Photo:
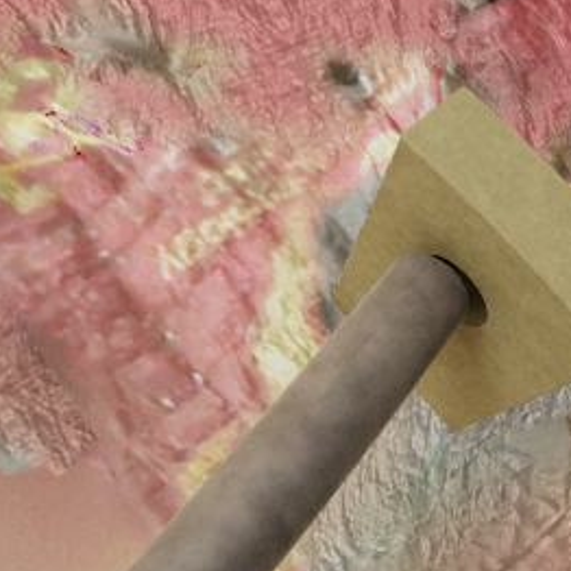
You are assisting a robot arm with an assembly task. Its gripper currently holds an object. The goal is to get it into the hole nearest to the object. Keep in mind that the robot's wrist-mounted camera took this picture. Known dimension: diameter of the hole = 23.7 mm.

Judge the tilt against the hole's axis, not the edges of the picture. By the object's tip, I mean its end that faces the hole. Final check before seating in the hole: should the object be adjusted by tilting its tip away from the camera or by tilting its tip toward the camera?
It should be adjusted by tilting its tip 15.4° toward the camera.

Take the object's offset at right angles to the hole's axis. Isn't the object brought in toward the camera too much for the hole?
Yes

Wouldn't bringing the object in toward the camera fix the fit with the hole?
No

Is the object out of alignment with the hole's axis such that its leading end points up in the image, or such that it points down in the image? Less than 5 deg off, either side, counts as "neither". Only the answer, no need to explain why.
Up

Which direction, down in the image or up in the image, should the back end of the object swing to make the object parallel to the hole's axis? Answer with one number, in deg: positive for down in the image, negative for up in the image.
-7.0
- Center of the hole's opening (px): (452, 291)
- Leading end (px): (429, 289)
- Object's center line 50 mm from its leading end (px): (319, 428)
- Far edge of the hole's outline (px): (438, 304)
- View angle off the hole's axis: 62.8 deg
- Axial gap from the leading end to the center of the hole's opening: 5.9 mm
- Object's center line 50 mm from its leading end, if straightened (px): (286, 421)
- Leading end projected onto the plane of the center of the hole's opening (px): (444, 275)
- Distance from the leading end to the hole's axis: 5.1 mm
